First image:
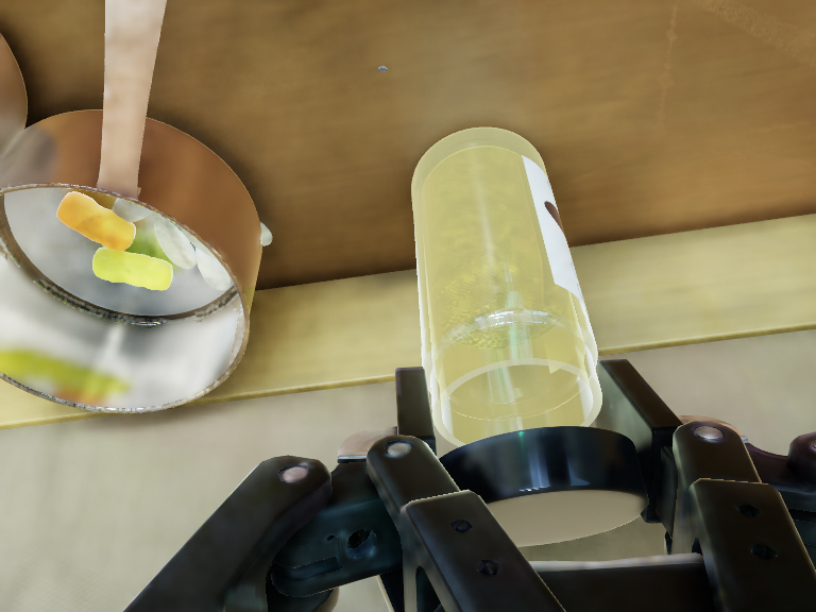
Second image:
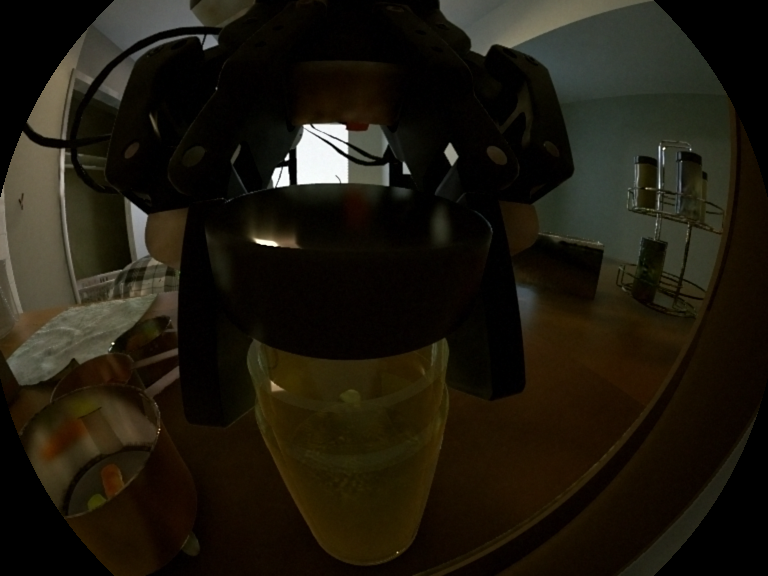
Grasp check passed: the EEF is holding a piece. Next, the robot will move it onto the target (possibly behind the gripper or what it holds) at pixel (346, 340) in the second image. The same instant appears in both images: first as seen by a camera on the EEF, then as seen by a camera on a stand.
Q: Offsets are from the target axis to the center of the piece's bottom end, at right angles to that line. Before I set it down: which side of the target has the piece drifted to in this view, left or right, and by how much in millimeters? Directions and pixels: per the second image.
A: Right, 0.7 millimeters
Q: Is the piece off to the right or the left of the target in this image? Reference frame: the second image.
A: The right
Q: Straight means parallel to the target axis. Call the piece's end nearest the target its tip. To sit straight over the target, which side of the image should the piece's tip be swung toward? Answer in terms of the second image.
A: Right
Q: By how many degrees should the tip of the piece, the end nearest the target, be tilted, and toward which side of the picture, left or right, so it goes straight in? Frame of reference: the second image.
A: 3° to the right
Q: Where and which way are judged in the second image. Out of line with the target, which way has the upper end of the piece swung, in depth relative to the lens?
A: Toward the lens
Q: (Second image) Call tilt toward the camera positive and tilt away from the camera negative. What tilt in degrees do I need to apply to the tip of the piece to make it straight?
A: +11°
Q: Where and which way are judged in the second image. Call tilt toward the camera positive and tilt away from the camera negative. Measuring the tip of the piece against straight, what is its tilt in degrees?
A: -11°
